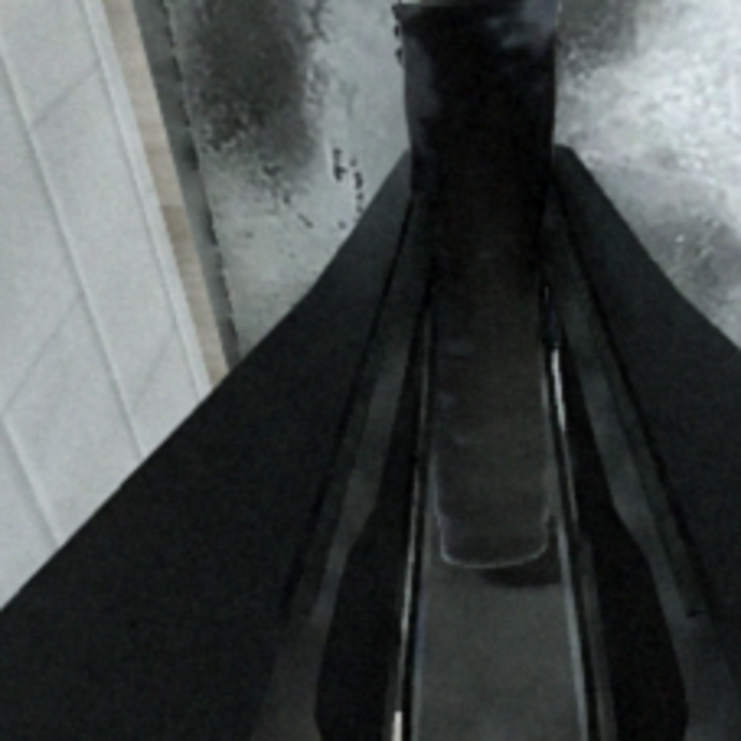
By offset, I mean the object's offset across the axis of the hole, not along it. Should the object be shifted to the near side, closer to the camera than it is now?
No
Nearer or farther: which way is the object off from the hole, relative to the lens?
Nearer
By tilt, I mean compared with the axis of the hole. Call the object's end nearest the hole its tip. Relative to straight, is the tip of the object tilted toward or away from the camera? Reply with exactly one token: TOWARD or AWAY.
AWAY
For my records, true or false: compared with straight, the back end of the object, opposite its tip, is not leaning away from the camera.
True
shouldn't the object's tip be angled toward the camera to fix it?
yes
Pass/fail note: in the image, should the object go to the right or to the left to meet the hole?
To the right
